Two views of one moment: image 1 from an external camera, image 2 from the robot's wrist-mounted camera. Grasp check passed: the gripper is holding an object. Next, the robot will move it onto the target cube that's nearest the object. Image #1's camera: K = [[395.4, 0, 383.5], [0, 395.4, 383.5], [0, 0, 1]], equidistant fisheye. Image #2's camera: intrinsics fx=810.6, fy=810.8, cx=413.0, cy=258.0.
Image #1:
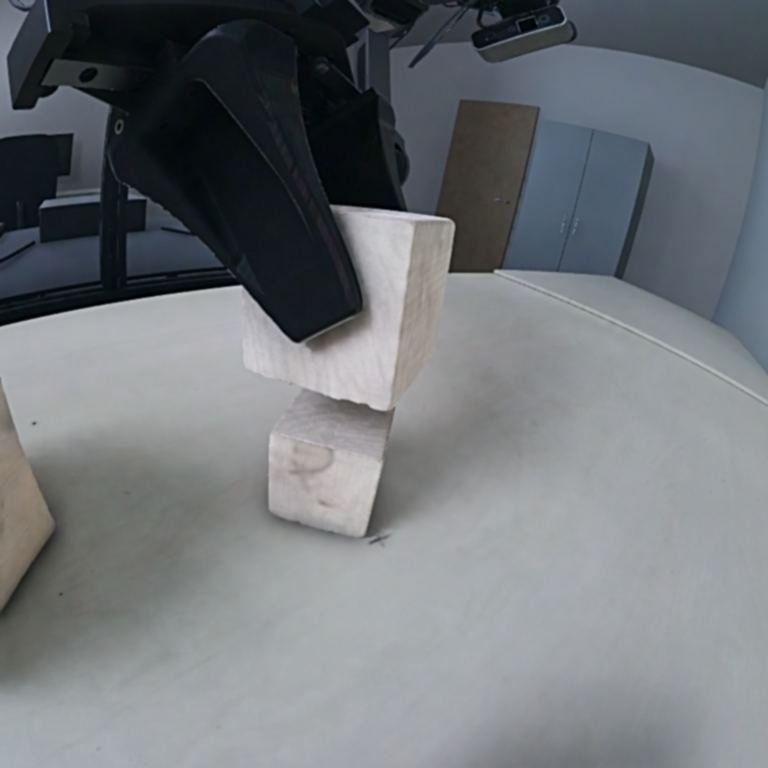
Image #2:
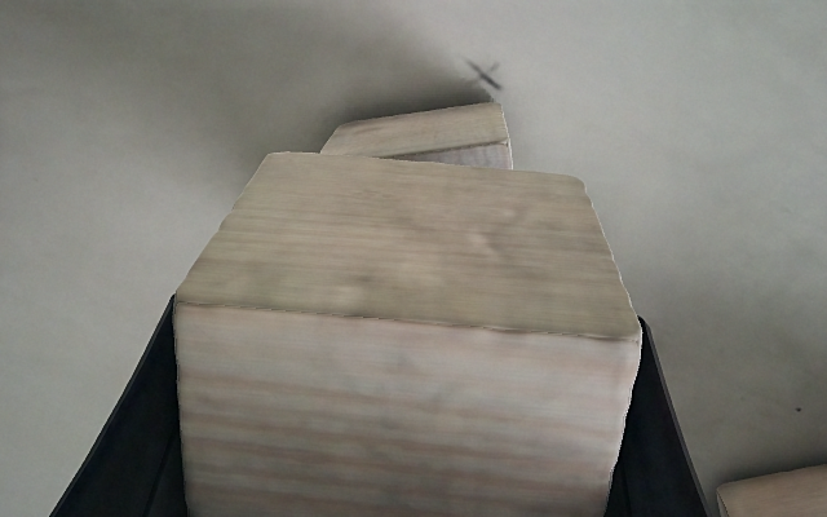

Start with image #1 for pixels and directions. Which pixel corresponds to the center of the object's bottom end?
(346, 361)

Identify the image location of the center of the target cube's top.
(339, 415)

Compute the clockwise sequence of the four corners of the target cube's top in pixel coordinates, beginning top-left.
(304, 380), (397, 402), (384, 460), (269, 431)

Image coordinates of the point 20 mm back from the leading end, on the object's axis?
(351, 303)

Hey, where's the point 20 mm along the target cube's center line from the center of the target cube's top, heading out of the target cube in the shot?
(346, 366)

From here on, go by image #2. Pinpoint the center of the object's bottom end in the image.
(415, 296)

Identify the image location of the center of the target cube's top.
(422, 249)

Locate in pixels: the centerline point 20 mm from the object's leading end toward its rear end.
(408, 360)

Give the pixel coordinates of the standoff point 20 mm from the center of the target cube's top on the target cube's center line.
(416, 290)

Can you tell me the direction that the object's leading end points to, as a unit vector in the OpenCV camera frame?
[0.06, -0.44, 0.90]

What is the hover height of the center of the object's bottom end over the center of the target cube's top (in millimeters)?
22

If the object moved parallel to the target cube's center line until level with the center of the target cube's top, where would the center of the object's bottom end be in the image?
(421, 250)

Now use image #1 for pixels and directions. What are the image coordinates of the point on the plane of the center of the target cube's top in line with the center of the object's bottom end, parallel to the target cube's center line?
(338, 415)

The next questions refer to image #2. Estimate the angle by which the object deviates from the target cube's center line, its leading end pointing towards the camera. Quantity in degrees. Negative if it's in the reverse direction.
5

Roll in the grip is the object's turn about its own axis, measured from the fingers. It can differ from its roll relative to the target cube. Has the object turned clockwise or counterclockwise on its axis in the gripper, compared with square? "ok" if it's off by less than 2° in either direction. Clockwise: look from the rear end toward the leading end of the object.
ok

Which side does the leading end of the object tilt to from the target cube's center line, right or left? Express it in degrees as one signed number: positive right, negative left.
-1

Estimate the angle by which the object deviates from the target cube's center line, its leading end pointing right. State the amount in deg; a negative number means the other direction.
-1

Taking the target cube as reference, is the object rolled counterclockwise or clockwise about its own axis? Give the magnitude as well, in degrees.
13° clockwise

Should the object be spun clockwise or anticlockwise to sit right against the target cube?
anticlockwise
